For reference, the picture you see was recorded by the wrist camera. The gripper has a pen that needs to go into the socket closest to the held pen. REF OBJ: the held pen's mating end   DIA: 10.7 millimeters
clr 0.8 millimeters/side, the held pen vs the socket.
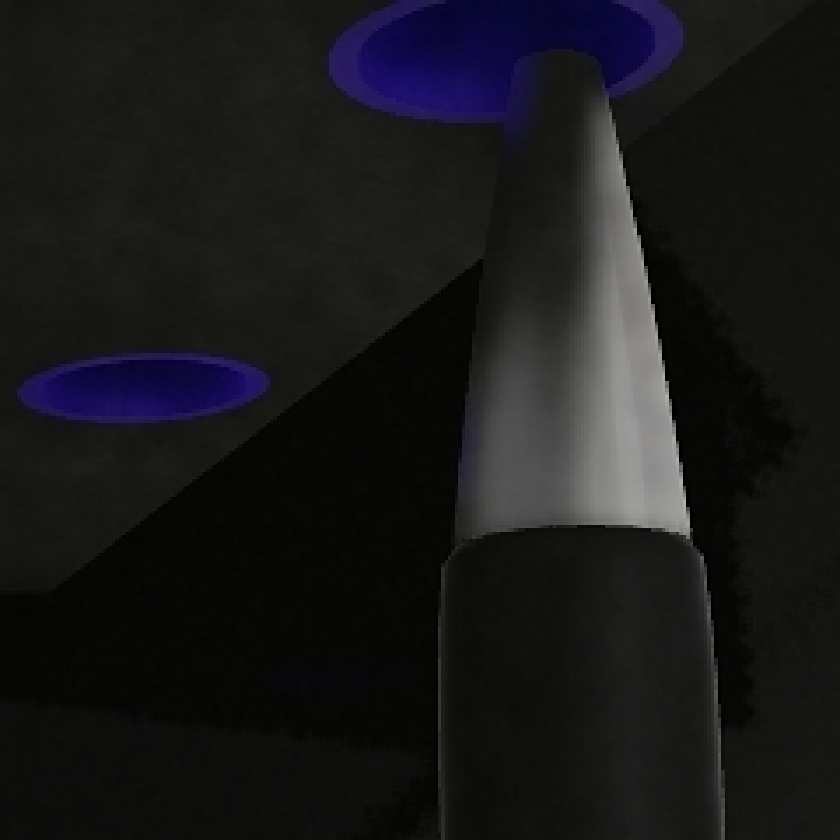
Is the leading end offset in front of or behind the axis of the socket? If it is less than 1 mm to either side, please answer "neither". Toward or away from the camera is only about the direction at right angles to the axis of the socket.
in front
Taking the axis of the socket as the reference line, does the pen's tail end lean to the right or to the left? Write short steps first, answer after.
Leading end at (557, 66)
20 mm back along its center line: (574, 577)
If it were straight, that would be at (605, 574)
The difference has a component of 31.1 px to the left
At about 26.28 px/mm, that's 31.1 / 26.28 = 1.2 mm
Its tail end leans asin(1.2 / 20) = 3° that way, so its leading end points to the right
Answer: left
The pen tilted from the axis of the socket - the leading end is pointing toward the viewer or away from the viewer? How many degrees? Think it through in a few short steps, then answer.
Leading end at (557, 66)
20 mm back along its center line: (574, 577)
If it were straight, that would be at (605, 574)
The difference has a component of 0.5 px away from the viewer
At about 4.94 px/mm, that's 0.5 / 4.94 = 0.1 mm
Its tail end leans asin(0.1 / 20) = 0° that way
Answer: 0°
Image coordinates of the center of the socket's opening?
(506, 54)
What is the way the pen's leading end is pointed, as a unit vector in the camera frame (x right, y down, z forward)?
[-0.03, -1.00, 0.08]
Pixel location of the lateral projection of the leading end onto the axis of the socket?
(512, 120)
